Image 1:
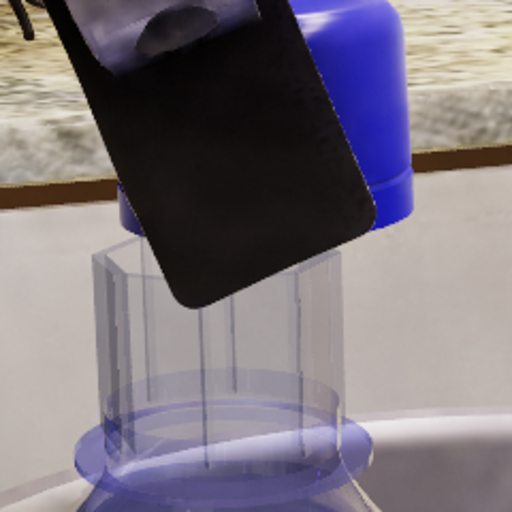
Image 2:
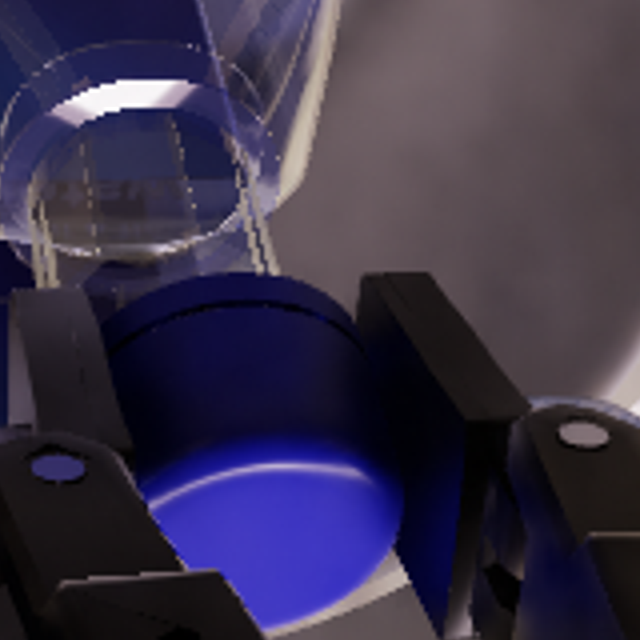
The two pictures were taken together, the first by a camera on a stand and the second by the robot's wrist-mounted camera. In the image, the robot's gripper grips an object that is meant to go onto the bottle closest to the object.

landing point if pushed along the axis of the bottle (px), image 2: [213, 365]
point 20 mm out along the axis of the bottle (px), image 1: [208, 64]
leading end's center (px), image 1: [265, 212]
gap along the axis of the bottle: 3.0 mm
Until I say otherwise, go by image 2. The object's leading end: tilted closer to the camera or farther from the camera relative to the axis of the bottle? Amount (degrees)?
farther, 1°
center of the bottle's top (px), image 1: [215, 253]
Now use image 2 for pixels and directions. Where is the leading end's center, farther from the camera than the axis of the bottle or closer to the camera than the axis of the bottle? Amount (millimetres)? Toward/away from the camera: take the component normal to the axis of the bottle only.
farther, 7.1 mm
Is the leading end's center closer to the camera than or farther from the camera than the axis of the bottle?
farther
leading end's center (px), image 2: [217, 385]
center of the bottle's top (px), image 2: [164, 326]
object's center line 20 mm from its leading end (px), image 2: [248, 533]
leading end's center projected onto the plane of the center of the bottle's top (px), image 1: [266, 239]
